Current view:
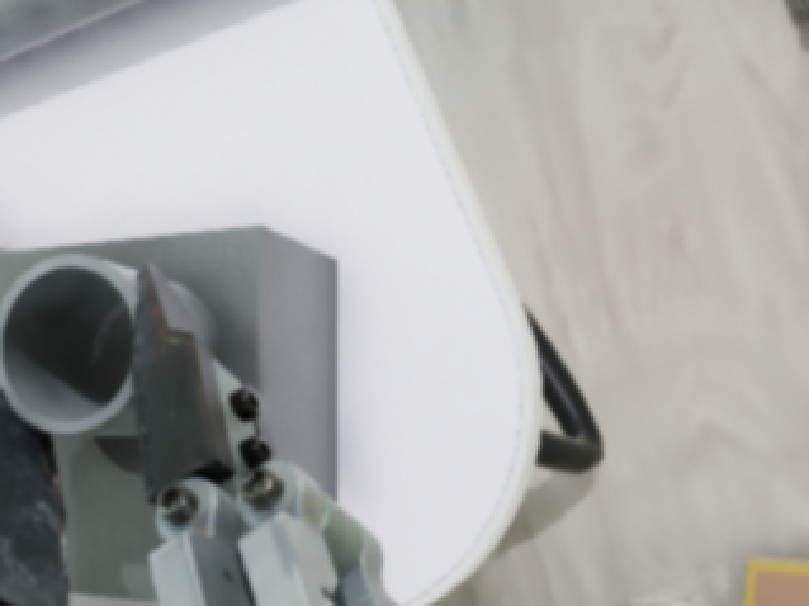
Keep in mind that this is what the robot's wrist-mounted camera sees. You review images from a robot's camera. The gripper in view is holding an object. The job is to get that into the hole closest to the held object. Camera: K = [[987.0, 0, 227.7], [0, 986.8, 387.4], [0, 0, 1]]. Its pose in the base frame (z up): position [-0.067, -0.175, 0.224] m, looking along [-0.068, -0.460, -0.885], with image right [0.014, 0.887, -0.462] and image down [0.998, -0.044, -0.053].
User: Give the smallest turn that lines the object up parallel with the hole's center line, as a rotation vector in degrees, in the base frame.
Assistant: [5, -1, 0]

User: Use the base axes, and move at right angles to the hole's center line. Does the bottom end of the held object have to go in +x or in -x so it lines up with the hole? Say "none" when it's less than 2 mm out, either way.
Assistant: +x

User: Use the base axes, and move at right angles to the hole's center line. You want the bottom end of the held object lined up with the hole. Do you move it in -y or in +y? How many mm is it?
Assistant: 2 mm -y

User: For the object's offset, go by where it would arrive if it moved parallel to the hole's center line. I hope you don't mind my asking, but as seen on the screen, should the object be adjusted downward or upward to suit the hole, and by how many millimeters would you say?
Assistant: Downward, 9 mm

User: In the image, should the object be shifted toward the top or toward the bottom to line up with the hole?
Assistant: Toward the bottom

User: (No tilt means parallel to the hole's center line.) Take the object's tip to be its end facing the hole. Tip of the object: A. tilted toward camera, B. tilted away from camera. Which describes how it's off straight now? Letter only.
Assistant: B

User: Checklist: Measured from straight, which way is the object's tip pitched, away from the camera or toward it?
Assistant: The tip is pitched 5° away from the camera.
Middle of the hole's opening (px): (150, 398)
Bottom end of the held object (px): (150, 357)
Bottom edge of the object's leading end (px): (141, 435)
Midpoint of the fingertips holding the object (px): (85, 314)
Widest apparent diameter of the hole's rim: 156 px
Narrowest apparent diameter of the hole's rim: 132 px
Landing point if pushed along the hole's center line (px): (158, 358)
